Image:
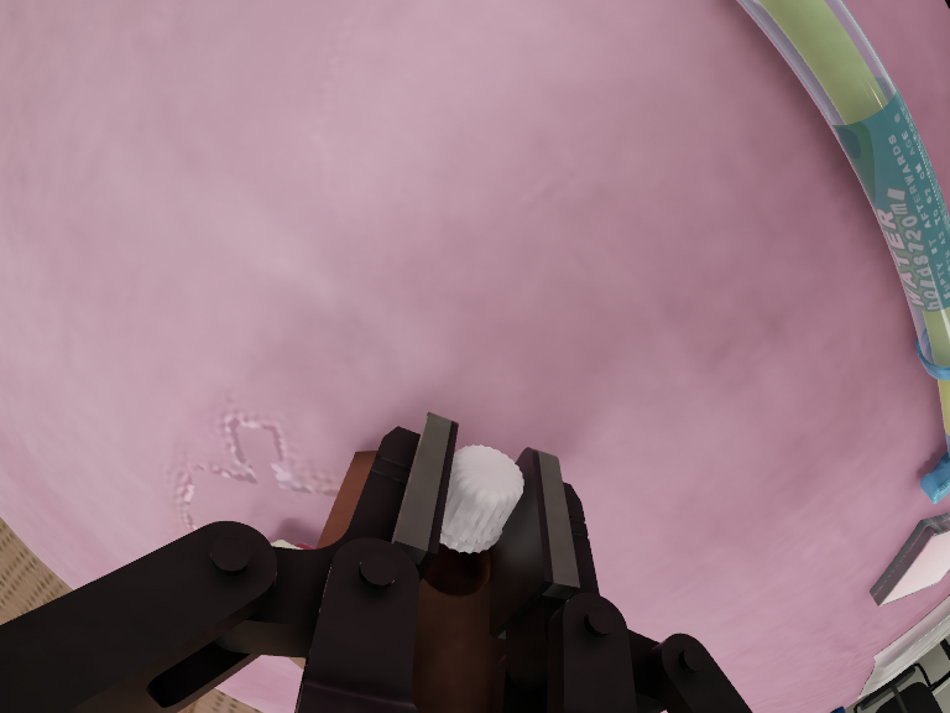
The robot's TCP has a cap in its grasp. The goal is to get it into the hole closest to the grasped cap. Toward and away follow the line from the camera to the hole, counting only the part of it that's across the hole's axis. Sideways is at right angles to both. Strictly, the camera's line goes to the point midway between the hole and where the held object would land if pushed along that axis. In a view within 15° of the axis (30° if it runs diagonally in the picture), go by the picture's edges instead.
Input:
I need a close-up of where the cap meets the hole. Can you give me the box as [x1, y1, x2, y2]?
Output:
[350, 410, 540, 600]
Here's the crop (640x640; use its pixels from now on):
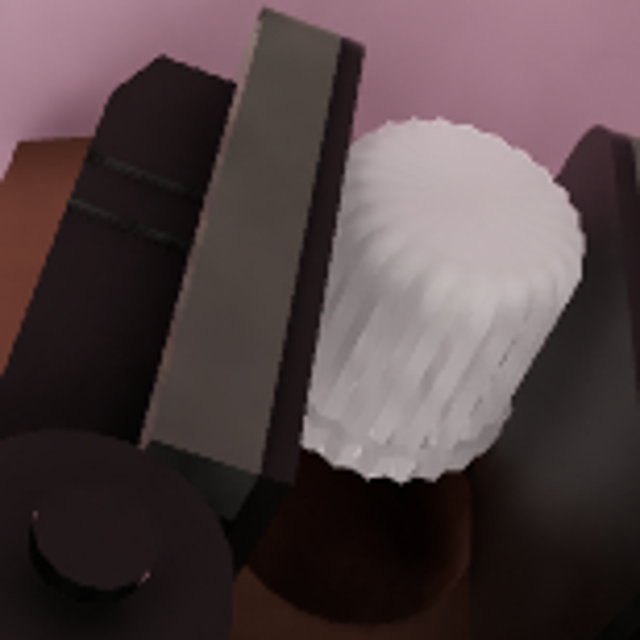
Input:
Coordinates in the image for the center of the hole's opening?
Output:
(350, 502)
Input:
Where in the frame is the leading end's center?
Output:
(376, 375)
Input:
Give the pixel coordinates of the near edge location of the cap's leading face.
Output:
(313, 457)
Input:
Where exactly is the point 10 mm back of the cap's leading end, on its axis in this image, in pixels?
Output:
(429, 277)
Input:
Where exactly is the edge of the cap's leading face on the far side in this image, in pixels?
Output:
(431, 303)
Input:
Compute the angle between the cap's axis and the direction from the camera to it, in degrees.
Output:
44
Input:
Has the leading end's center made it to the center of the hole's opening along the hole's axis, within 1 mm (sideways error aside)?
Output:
no
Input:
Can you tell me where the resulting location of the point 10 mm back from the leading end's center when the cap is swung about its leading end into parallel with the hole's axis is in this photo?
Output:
(428, 298)
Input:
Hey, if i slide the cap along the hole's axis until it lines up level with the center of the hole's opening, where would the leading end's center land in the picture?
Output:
(336, 434)
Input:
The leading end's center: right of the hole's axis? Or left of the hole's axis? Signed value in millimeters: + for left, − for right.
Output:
3.5
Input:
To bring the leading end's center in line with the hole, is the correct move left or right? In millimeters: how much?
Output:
3.5 mm right
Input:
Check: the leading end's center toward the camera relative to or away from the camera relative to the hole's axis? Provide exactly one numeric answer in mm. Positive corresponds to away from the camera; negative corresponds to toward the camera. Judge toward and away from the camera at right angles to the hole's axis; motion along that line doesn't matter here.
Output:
4.0
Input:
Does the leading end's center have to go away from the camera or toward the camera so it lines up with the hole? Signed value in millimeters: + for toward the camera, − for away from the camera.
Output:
4.0
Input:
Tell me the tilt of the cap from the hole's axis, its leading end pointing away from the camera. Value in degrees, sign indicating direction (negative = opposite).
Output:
-9
